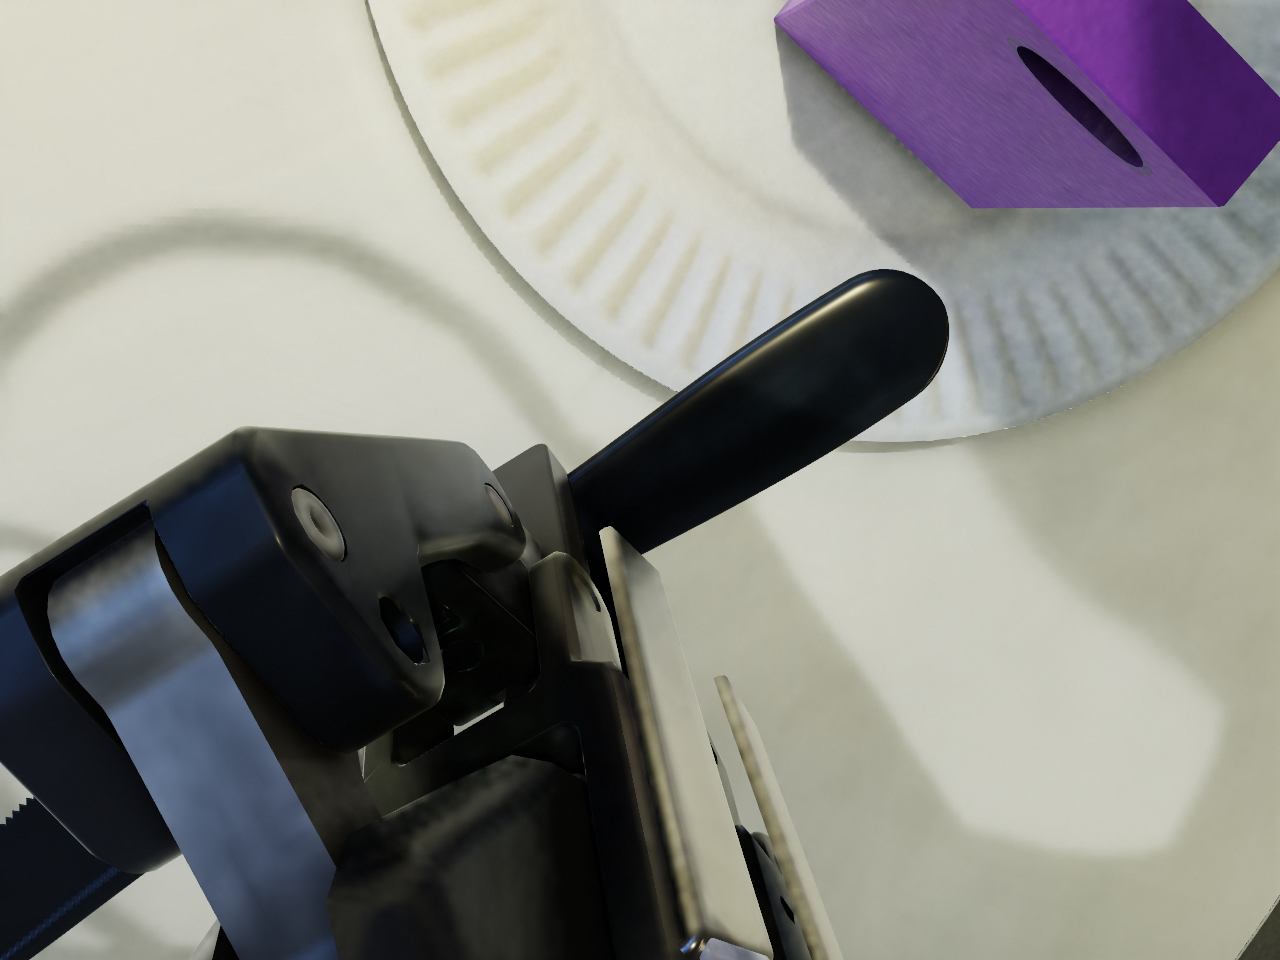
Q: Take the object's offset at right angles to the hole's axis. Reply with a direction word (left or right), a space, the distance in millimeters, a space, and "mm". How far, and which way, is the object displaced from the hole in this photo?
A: right 2 mm
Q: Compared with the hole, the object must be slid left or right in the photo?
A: Left
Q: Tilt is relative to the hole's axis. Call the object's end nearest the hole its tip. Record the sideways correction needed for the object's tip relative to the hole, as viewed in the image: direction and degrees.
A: Left, 17°
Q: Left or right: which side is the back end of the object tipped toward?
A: Left
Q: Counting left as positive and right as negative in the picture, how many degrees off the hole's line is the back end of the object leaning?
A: 17°
